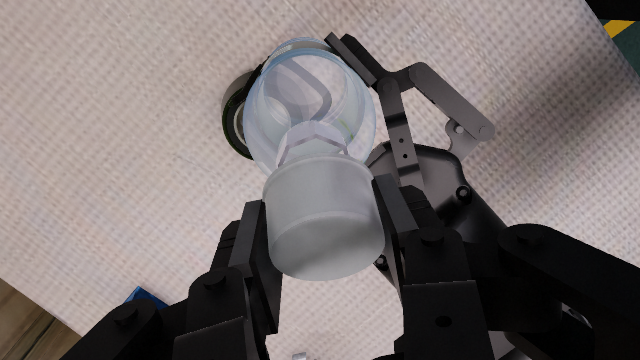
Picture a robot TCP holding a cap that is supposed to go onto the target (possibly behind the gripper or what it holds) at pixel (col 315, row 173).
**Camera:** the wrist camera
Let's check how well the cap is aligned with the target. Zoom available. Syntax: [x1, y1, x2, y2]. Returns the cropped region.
[220, 100, 400, 280]
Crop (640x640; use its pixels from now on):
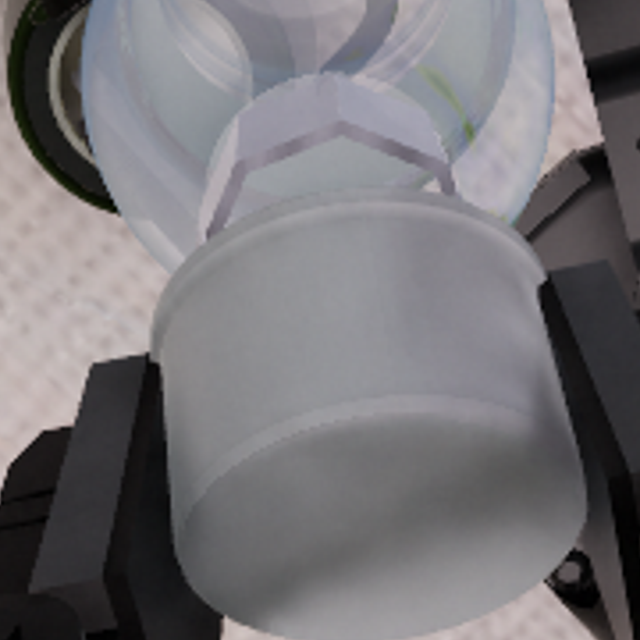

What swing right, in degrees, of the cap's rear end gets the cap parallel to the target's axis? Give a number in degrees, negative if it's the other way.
-2

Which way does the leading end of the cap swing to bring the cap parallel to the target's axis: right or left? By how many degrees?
2° right

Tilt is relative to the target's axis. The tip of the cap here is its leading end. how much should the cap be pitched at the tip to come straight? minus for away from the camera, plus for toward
-27°

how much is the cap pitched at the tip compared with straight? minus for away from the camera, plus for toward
+27°

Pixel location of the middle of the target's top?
(340, 261)

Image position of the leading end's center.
(351, 328)

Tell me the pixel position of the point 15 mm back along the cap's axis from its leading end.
(374, 471)

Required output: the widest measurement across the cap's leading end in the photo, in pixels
402

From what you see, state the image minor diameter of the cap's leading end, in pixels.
262

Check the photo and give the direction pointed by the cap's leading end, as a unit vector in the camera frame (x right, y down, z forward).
[-0.12, -0.73, 0.67]

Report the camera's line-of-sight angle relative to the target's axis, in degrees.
20

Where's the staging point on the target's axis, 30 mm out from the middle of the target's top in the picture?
(355, 397)

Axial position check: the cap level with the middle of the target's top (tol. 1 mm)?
no

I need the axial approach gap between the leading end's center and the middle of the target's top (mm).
15.2

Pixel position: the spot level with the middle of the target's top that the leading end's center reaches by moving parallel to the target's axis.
(344, 266)
